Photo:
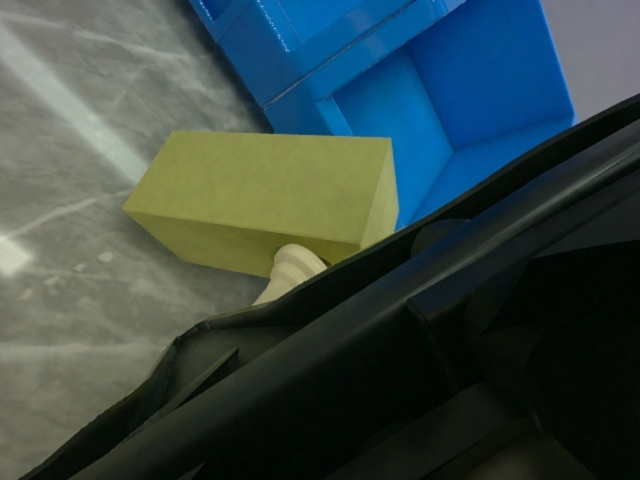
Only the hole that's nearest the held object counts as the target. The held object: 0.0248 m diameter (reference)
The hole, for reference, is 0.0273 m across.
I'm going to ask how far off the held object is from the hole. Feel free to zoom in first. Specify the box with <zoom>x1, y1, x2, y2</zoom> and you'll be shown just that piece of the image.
<zoom>240, 130, 450, 340</zoom>
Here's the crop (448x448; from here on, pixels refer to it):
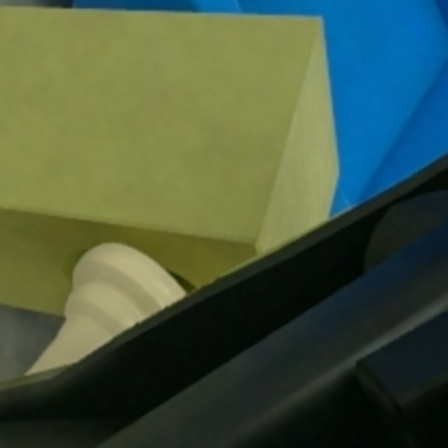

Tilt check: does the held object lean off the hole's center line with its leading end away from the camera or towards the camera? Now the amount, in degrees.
away, 9°

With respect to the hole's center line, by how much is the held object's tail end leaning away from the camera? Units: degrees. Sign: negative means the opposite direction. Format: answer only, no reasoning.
-9

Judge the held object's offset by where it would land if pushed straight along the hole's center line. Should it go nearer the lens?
No

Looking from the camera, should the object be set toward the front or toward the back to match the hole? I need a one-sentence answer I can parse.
It should be set toward the back.

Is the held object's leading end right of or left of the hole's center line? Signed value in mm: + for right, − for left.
+3

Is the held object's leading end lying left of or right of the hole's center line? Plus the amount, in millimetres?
right, 3 mm

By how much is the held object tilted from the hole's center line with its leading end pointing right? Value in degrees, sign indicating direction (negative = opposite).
+25

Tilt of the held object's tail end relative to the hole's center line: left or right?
left
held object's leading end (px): (147, 304)
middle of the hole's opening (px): (135, 290)
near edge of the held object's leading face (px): (166, 268)
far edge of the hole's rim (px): (127, 315)
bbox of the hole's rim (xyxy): [60, 249, 210, 325]
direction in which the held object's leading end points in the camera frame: [0.64, -0.56, 0.52]
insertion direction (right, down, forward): [0.29, -0.85, 0.44]
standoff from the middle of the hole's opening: 6 mm
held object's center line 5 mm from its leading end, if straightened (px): (137, 333)
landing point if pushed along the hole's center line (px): (159, 269)
